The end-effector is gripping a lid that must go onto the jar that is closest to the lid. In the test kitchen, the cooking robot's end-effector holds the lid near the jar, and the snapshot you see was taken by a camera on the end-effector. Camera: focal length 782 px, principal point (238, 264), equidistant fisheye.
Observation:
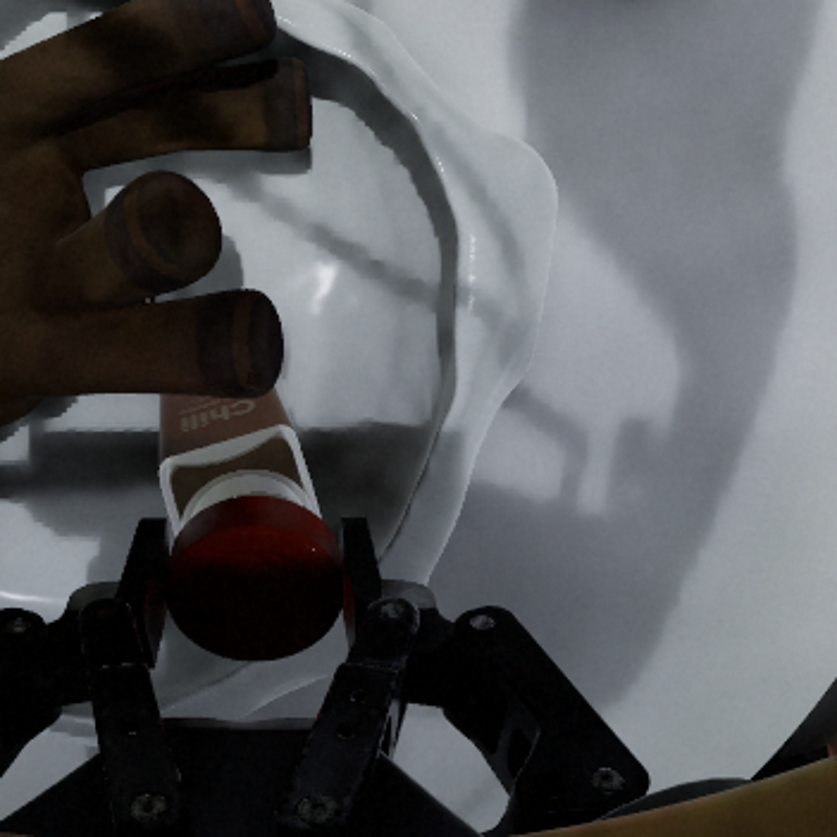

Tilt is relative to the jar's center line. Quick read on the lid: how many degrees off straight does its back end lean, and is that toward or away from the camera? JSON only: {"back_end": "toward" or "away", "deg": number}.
{"back_end": "away", "deg": 3}
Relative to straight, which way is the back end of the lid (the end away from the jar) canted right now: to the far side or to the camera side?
Far side
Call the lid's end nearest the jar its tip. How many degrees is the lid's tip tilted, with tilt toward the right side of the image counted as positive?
8°
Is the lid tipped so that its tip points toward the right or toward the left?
Its tip points toward the right.
